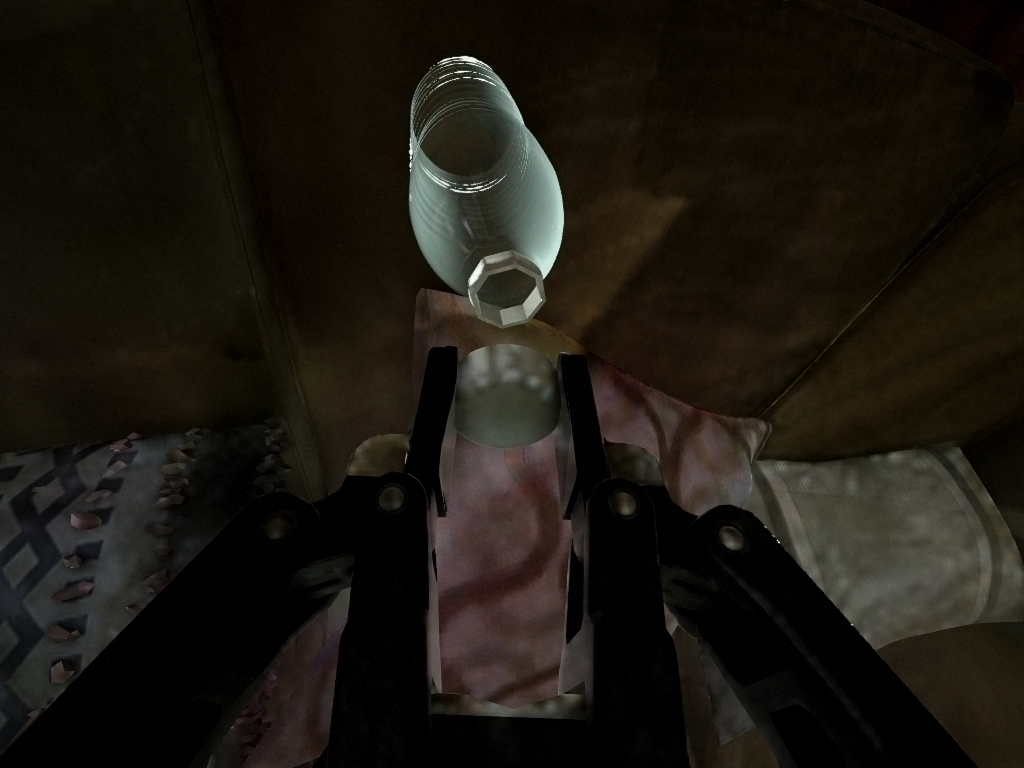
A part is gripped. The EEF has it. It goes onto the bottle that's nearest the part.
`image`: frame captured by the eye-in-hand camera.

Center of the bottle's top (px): x=508, y=298
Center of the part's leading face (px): x=505, y=384
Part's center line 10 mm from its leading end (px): x=505, y=412
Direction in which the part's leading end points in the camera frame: [-0.01, -0.73, 0.69]
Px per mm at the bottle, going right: 3.1
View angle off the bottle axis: 36°
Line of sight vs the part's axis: 47°
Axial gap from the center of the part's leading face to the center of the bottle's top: 0.033 m
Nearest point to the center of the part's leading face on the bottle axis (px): x=526, y=370
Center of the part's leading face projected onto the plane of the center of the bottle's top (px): x=491, y=311

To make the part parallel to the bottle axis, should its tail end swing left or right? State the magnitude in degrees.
Right, 7°

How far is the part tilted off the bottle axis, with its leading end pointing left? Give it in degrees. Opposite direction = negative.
-7

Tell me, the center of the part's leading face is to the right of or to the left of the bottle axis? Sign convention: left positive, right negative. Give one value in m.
0.006

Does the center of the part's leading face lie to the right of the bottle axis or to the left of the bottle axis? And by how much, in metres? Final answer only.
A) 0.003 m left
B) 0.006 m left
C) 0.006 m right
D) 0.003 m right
B

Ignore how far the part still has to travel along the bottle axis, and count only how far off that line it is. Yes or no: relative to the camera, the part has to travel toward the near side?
Yes

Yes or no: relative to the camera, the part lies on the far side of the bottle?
Yes

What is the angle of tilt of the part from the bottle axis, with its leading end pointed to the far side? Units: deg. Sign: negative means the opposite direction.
2

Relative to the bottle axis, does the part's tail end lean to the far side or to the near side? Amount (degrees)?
Near side, 2°
